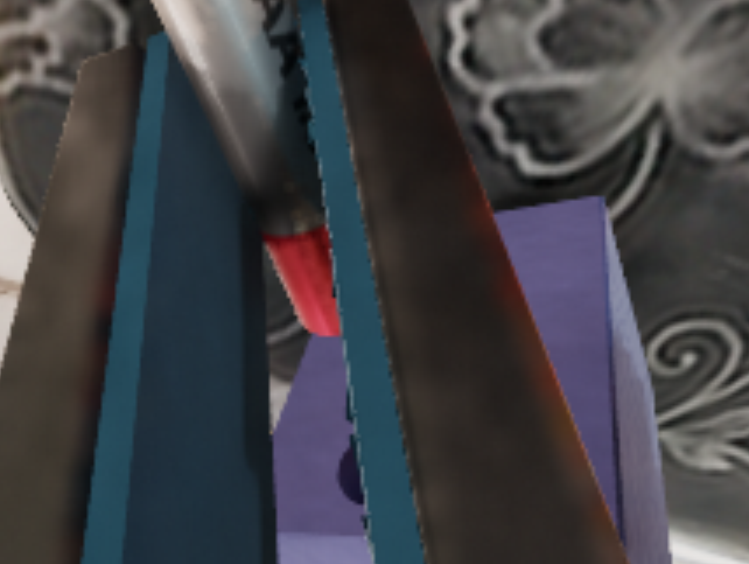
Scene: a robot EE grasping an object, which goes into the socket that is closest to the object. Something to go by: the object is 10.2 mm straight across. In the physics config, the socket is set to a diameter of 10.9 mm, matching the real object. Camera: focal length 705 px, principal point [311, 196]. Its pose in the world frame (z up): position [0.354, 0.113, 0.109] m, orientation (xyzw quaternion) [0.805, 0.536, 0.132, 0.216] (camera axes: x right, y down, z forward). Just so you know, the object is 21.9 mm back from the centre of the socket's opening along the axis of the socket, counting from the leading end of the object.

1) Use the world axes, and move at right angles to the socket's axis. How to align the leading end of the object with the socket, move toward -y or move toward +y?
-y
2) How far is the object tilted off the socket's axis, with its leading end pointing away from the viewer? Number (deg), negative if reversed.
2
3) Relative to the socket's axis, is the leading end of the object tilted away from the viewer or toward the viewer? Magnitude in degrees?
away, 2 degrees
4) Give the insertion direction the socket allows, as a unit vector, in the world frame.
[1.00, 0.00, 0.00]
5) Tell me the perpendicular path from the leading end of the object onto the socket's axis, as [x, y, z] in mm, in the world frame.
[0.0, -4.8, 1.1]
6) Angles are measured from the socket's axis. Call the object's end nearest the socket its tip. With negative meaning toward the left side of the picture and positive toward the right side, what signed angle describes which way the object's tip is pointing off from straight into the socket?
-3°
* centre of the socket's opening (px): [380, 464]
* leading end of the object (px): [349, 310]
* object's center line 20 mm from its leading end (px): [283, 149]
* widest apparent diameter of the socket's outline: 92 px
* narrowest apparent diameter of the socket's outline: 72 px
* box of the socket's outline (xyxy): [337, 427, 424, 506]
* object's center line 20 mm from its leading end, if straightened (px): [270, 151]
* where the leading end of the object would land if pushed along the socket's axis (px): [417, 446]
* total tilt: 4 degrees
